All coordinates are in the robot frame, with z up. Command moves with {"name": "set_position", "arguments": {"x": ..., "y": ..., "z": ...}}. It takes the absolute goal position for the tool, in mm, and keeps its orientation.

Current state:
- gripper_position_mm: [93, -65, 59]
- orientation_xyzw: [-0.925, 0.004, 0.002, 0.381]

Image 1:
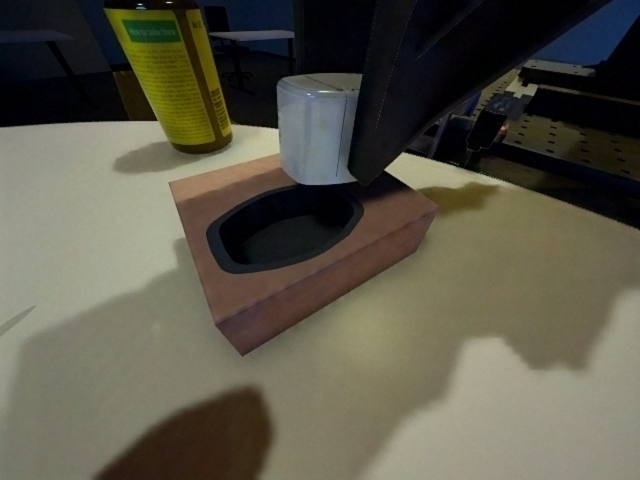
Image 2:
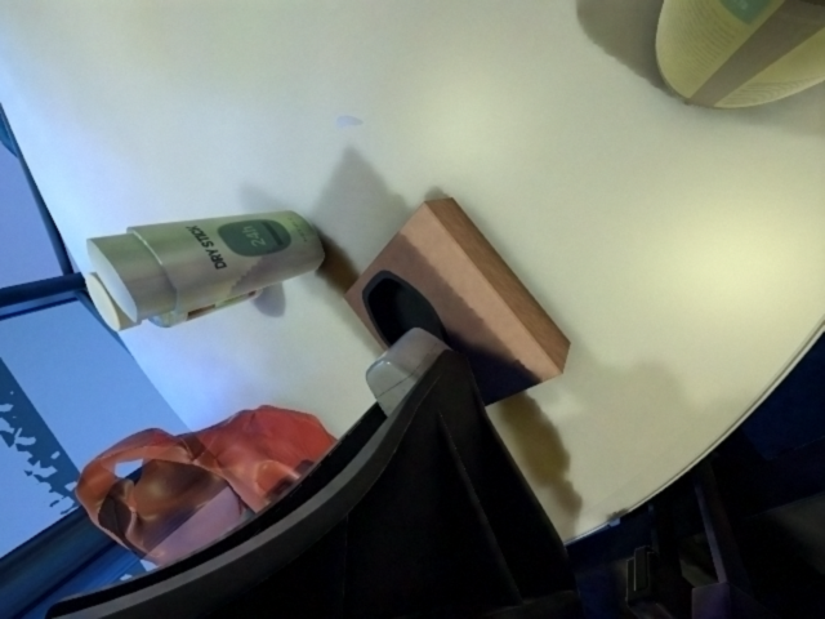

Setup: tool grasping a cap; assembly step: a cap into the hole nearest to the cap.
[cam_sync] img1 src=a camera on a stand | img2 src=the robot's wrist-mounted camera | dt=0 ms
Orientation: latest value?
[-0.925, 0.004, 0.002, 0.381]
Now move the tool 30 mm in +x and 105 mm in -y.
{"name": "set_position", "arguments": {"x": 123, "y": -170, "z": 59}}
